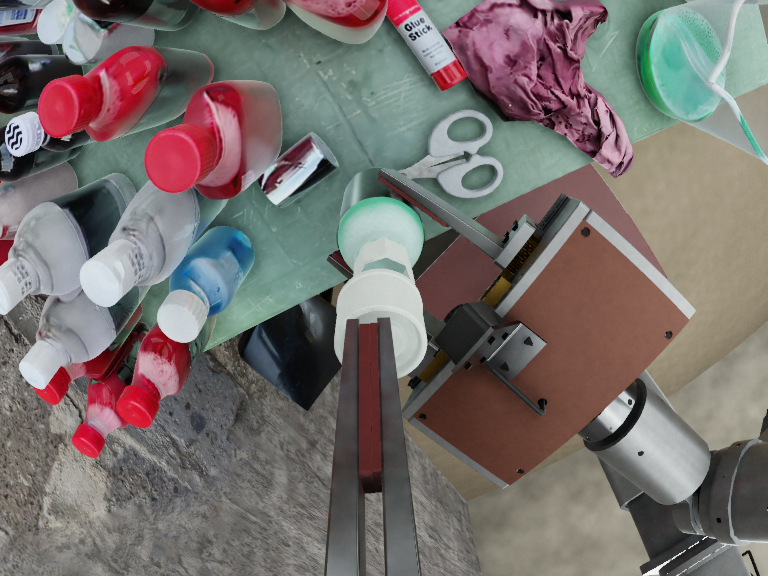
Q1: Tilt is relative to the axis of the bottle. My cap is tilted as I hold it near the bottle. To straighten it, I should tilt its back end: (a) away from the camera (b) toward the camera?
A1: a
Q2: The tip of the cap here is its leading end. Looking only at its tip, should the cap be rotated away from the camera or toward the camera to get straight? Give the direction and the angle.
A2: Toward the camera, 4°
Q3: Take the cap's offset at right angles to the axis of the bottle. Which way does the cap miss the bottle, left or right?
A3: left
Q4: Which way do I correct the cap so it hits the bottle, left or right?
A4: right
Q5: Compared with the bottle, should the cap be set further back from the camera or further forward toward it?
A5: Further back
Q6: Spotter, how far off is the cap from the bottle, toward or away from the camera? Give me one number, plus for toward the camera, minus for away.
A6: +2.0 mm
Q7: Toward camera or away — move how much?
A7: 2.0 mm away from the camera.
